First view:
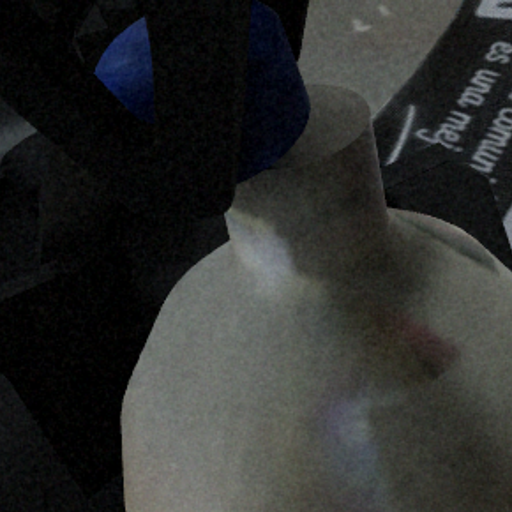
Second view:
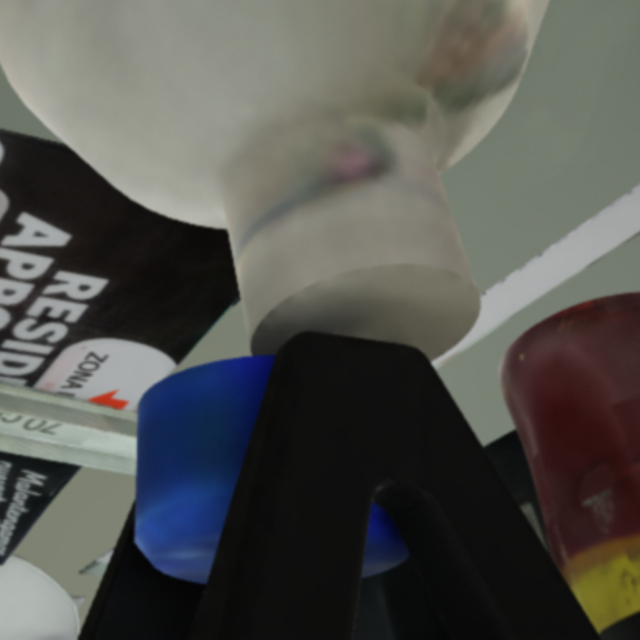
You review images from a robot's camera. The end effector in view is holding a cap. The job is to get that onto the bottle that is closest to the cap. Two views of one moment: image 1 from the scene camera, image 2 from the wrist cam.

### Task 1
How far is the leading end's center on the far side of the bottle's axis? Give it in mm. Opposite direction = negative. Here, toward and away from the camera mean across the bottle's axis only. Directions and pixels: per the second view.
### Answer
3.8

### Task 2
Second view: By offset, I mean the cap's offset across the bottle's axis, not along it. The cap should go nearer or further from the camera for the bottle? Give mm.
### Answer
Nearer, 3.8 mm.

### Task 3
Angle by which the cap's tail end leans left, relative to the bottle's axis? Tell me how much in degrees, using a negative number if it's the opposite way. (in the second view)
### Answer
9

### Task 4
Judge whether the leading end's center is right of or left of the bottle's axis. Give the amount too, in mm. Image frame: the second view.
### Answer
11.1 mm left

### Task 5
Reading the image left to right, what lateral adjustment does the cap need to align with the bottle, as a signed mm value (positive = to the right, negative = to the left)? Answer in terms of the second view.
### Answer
+11.1 mm

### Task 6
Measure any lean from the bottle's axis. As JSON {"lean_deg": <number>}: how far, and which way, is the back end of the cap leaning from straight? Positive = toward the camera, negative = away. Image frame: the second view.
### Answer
{"lean_deg": -5}
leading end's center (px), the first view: (215, 132)
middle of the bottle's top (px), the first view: (287, 125)
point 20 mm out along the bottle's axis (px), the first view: (263, 2)
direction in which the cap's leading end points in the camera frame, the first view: [0.37, 0.70, 0.61]
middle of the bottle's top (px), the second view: (366, 330)
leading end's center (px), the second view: (274, 409)
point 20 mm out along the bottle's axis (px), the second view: (414, 515)
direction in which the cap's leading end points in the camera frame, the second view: [-0.03, -0.85, 0.52]
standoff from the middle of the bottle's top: 4.5 mm
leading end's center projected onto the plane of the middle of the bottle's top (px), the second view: (266, 371)
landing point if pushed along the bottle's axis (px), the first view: (221, 158)

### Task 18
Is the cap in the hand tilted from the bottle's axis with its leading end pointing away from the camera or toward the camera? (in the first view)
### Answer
away

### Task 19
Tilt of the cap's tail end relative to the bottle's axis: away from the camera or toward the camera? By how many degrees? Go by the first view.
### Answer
6° toward
